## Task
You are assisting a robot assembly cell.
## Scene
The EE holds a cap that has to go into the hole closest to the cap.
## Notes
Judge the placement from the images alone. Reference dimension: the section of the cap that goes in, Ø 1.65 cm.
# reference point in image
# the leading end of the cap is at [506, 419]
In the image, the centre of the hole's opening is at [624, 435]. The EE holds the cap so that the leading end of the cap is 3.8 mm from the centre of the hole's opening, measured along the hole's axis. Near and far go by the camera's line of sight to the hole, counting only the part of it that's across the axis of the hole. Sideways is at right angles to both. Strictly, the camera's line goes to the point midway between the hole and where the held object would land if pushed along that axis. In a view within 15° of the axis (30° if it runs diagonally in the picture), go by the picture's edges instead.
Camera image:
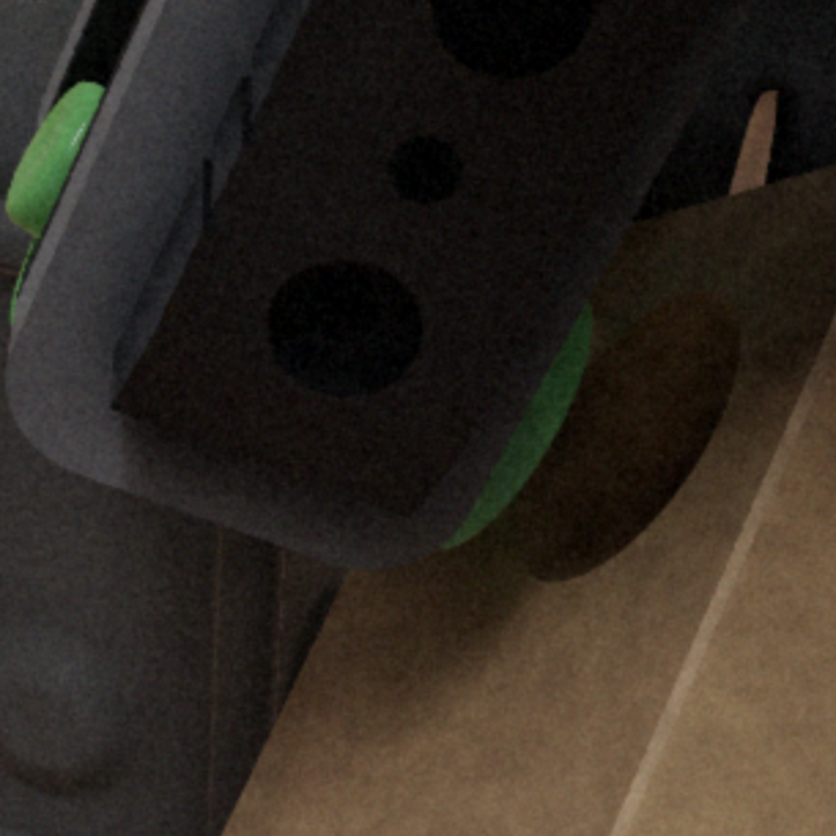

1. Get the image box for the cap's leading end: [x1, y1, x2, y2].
[421, 289, 595, 550]
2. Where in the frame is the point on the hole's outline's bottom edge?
[529, 574]
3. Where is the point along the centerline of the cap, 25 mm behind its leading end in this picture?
[79, 167]
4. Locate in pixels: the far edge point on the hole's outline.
[567, 397]
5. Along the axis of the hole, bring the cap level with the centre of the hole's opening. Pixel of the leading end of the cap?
[560, 456]
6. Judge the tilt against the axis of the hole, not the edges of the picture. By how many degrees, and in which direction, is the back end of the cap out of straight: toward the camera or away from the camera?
3°, away from the camera
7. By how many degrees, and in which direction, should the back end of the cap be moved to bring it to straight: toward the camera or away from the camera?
3°, toward the camera
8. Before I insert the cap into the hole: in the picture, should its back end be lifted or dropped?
Lifted
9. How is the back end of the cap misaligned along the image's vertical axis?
Tilted down
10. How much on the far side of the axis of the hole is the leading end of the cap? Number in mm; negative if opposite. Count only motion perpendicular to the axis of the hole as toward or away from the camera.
5
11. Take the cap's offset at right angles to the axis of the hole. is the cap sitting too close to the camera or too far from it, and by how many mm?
too far from the camera, 5 mm
